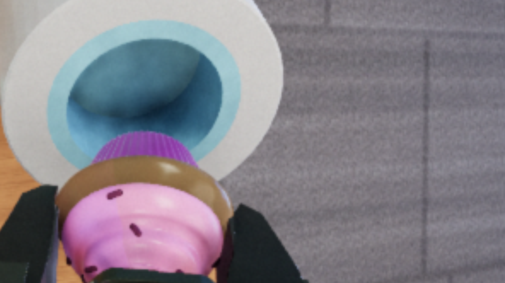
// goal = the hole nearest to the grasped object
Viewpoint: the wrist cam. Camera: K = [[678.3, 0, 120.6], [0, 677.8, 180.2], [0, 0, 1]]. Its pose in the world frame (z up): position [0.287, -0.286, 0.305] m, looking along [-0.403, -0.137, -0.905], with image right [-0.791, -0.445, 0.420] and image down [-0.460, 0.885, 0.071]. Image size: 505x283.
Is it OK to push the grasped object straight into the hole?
No. Tilt the grasped object's rear end 12 degrees to the right, pivoting on its leading end. Move the grasped object 5.5 mm to the right and 3.1 mm toward the viewer. Then guide it straight in.

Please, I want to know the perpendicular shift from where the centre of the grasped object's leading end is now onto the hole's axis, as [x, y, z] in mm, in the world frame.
[-0.9, -4.9, 3.8]

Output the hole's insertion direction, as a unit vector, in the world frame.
[0.14, -0.62, -0.77]

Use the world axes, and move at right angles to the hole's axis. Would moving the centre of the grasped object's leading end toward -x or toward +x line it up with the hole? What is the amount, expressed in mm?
0.9 mm -x

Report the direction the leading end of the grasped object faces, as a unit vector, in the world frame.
[0.01, -0.75, -0.66]

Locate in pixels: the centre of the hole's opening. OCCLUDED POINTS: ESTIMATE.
[145, 108]

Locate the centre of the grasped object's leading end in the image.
[144, 165]

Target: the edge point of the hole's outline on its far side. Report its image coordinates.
[161, 165]

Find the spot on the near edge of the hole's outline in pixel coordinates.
[126, 42]

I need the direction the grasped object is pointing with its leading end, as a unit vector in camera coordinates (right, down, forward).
[0.04, -0.72, 0.70]

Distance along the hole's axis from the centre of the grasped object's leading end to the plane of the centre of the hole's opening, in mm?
23.0 mm

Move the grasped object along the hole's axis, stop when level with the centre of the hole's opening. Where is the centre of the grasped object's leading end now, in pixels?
[131, 120]

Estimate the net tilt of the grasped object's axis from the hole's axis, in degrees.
12
